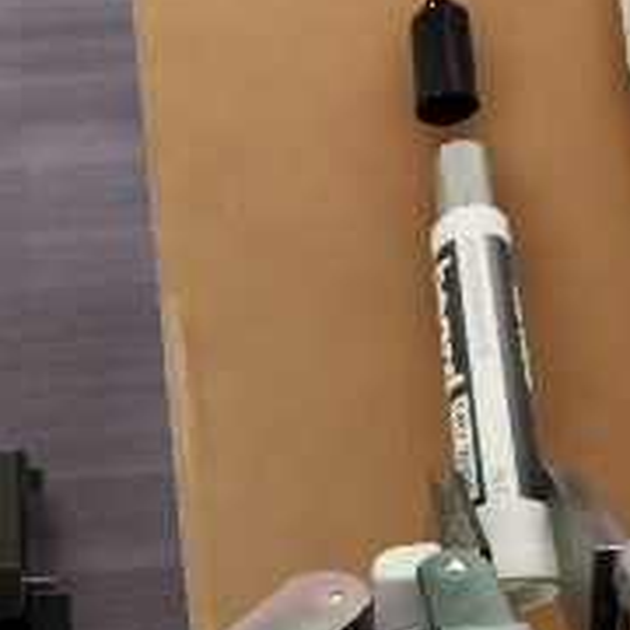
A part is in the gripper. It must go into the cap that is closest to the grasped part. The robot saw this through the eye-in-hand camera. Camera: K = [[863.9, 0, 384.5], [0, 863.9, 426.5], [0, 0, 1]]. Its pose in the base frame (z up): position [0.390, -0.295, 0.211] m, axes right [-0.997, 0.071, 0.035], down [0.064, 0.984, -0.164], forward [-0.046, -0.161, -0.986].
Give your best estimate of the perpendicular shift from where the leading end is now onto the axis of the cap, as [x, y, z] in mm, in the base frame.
[2.0, 0.0, -0.2]

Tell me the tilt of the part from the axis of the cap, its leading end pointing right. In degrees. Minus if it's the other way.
-1

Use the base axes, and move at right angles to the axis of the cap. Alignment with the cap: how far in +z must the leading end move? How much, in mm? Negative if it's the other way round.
0

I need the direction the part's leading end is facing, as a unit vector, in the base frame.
[-0.03, -0.93, -0.36]

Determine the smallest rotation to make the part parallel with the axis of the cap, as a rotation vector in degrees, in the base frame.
[-21, 0, 2]

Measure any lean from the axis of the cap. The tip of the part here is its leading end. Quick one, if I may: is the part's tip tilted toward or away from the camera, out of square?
Away

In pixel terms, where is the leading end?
(460, 159)

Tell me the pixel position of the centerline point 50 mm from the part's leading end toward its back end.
(479, 315)

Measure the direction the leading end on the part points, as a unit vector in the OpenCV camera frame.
[-0.05, -0.86, 0.50]

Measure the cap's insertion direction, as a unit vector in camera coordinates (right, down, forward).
[-0.07, -0.98, 0.17]

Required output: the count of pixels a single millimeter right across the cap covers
3.9

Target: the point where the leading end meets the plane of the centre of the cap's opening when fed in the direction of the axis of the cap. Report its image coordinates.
(455, 108)

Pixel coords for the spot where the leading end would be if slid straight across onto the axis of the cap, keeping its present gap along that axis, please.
(452, 160)
